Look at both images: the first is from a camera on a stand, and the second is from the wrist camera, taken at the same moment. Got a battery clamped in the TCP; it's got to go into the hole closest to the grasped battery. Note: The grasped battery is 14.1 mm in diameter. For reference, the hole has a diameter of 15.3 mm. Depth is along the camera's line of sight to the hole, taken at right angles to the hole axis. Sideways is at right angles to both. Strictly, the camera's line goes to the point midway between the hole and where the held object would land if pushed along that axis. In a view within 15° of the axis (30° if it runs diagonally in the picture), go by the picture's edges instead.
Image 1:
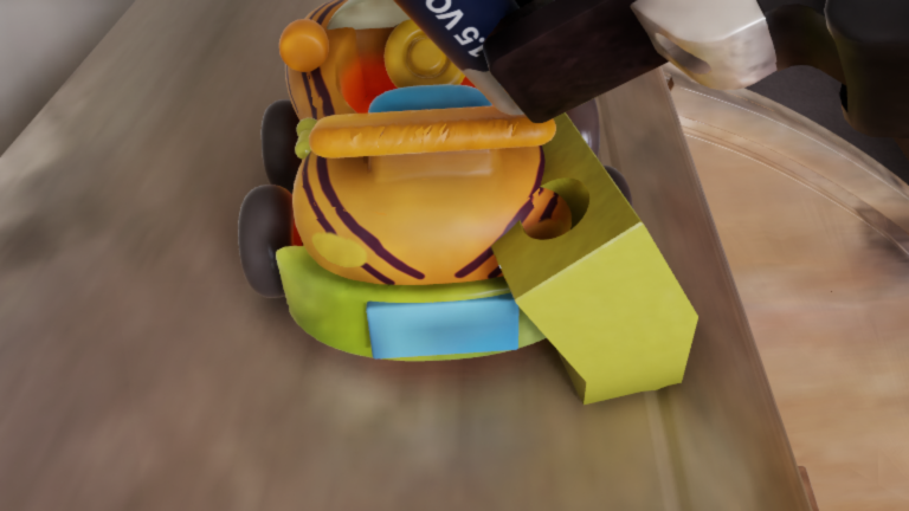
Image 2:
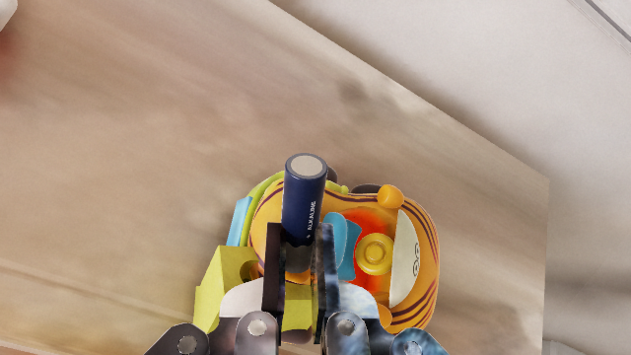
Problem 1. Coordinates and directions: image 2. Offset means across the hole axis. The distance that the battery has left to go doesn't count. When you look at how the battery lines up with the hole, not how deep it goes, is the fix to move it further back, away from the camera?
Yes
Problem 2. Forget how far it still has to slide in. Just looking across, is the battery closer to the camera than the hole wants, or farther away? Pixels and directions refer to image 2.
closer
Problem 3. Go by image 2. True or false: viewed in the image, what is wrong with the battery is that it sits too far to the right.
True
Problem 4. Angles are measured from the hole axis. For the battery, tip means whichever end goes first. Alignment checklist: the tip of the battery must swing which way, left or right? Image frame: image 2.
left
